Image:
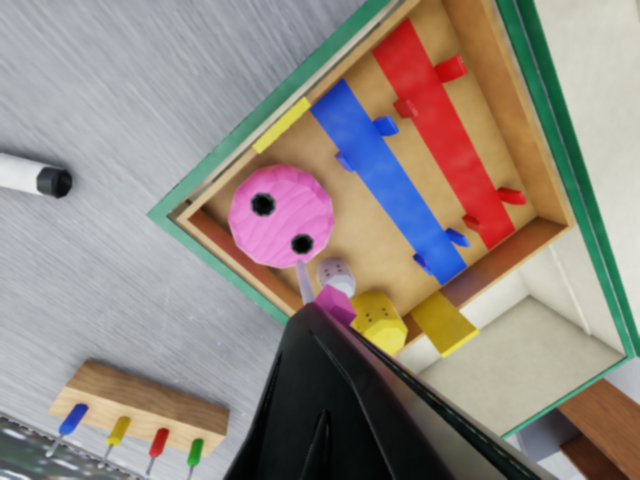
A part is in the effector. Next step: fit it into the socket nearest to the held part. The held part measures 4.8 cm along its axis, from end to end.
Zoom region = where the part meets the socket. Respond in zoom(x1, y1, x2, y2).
zoom(240, 200, 340, 300)
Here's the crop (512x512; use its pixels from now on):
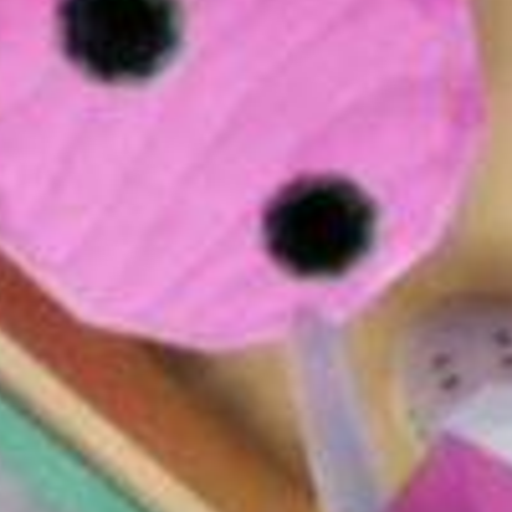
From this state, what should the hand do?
Shift the part 2.9 mm right and 3.3 mm toward the camera. Then guide it straight in.
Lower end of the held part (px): [301, 311]
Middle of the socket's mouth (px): [319, 227]
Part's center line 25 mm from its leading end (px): [346, 478]
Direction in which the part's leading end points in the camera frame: [-0.19, -0.35, 0.92]
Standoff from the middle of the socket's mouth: 8.3 mm
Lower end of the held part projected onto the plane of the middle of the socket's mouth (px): [293, 269]
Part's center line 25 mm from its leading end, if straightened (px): [334, 487]
